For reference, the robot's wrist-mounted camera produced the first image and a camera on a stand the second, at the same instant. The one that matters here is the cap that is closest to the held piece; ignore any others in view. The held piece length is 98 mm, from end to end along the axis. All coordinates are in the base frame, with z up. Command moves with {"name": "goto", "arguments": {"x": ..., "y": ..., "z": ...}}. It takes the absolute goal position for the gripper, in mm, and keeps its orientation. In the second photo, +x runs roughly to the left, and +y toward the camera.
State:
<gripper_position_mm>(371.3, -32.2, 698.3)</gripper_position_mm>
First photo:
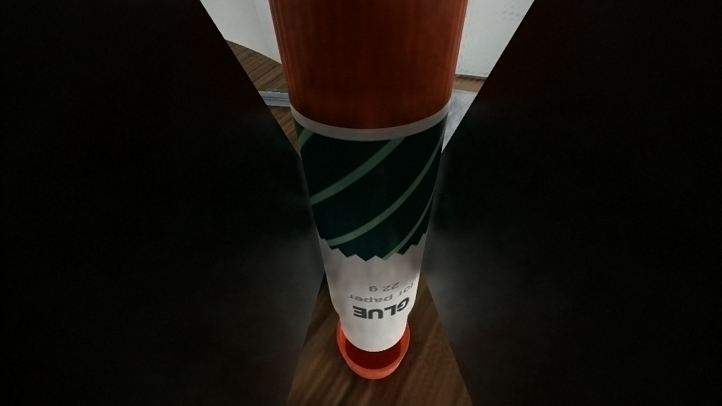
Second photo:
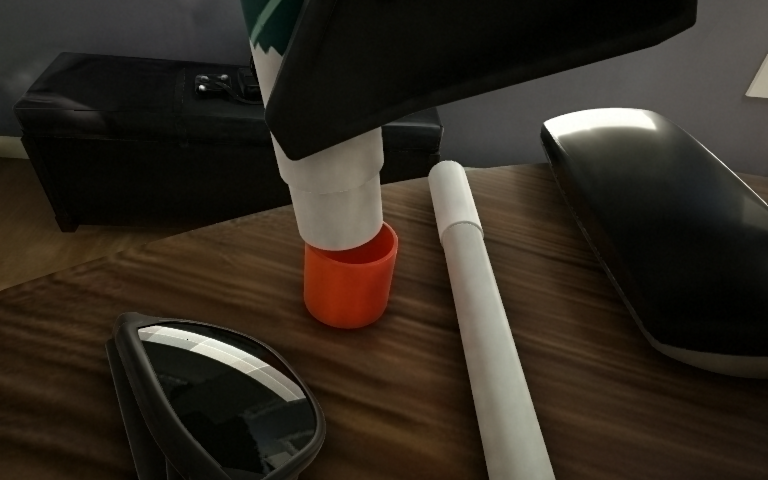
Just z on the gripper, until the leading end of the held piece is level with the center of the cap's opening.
{"name": "goto", "arguments": {"x": 371.3, "y": -32.2, "z": 693.0}}
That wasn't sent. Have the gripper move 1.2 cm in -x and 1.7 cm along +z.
{"name": "goto", "arguments": {"x": 359.3, "y": -32.2, "z": 715.3}}
